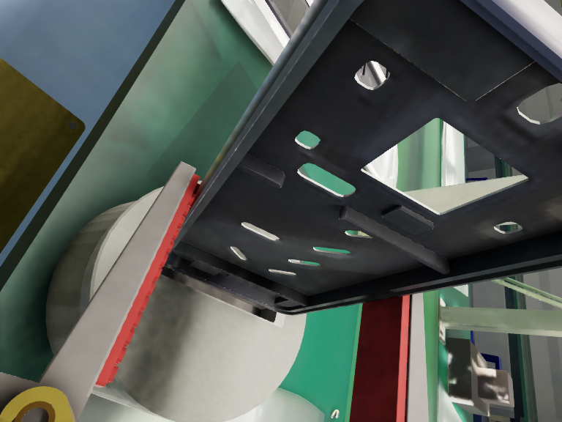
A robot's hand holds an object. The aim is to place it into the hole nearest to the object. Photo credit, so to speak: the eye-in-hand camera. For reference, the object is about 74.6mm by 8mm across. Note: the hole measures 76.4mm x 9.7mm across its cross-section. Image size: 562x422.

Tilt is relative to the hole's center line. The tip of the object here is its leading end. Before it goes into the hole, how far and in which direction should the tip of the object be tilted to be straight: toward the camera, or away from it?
12.2° toward the camera
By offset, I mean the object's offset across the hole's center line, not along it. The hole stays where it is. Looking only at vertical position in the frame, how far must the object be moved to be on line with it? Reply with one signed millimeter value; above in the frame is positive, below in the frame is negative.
-1.5 mm
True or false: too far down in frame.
False
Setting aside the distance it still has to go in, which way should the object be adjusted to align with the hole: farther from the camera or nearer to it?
Nearer
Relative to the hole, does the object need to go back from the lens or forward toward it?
Forward toward the lens, 0.9 mm.
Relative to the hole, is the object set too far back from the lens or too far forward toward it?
Too far back from the lens, 0.9 mm.
